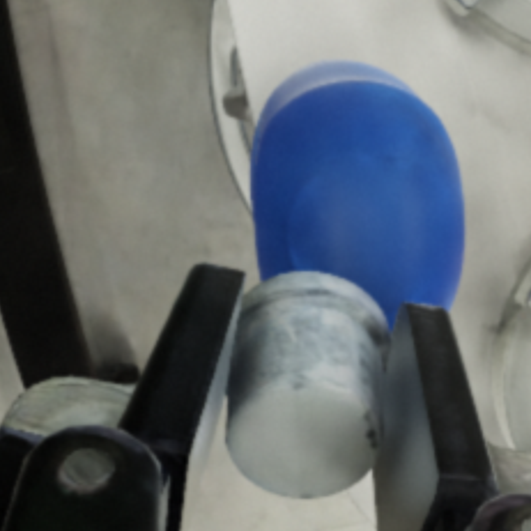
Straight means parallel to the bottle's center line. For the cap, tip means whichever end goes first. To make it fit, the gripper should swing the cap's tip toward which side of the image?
Left

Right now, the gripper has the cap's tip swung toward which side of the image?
Right

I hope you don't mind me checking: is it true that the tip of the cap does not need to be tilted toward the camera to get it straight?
Yes

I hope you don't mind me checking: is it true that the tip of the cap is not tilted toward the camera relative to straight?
No

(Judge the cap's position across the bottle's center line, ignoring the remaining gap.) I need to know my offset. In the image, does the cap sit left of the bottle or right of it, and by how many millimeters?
Left of it, 12.4 mm

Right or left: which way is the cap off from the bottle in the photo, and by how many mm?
Left, 12.4 mm

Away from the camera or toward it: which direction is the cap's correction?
Toward the camera.

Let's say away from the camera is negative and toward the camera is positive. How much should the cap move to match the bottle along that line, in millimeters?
+7.4 mm

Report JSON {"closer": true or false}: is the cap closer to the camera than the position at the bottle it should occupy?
{"closer": false}
